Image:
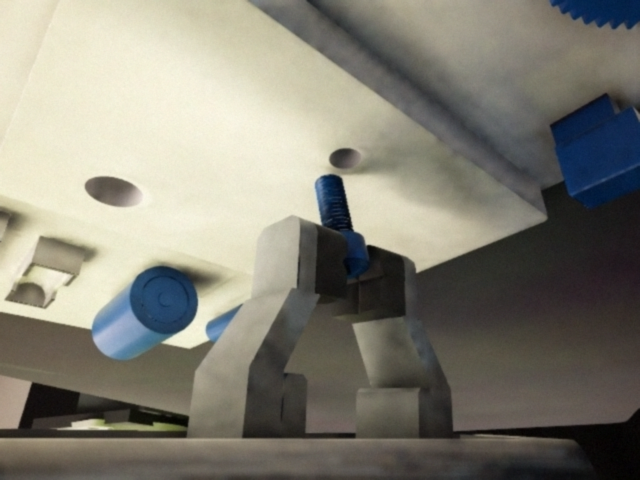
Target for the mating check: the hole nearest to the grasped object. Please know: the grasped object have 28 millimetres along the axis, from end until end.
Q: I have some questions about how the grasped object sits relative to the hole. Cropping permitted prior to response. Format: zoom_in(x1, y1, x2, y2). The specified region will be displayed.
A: zoom_in(260, 130, 400, 270)
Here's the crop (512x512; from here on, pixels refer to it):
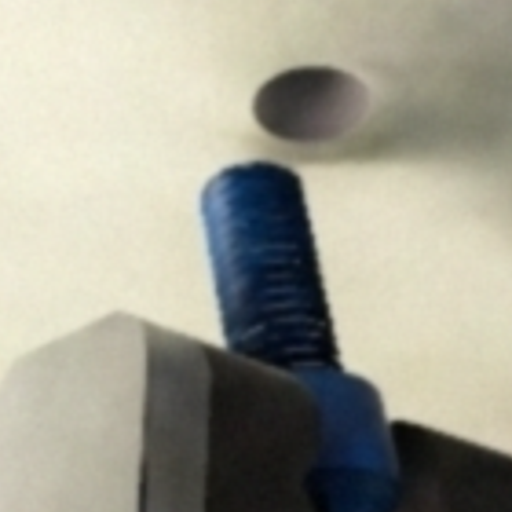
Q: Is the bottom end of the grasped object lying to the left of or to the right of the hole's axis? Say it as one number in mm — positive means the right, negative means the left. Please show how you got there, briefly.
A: Leading end at (250, 190), hole at (312, 106)
Gap along the axis ≈ 5.2 mm
Pushed straight in, it lands at (249, 136)
Its miss has a component of 63.9 px to the left
Scale that way ≈ 12.9 px/mm
Offset = 63.9 / 12.9 = 5.0 mm
Answer: -5.0
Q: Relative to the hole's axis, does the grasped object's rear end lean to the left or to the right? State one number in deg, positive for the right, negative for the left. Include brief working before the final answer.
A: Leading end at (250, 190)
20 mm back along its center line: (294, 413)
If it were straight, that would be at (253, 419)
The difference has a component of 41.4 px to the right
At about 14.03 px/mm, that's 41.4 / 14.03 = 3.0 mm
Its rear end leans asin(3.0 / 20) = 9° that way, so its leading end points to the left
Answer: +9
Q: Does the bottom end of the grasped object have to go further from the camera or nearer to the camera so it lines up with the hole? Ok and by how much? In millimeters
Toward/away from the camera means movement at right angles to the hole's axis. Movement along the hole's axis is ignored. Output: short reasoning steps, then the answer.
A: Leading end at (250, 190), hole at (312, 106)
Gap along the axis ≈ 5.2 mm
Pushed straight in, it lands at (249, 136)
Its miss has a component of 27.5 px further from the camera
Scale that way ≈ 8.07 px/mm
Offset = 27.5 / 8.07 = 3.4 mm
Answer: nearer, 3.4 mm
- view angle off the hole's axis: 51°
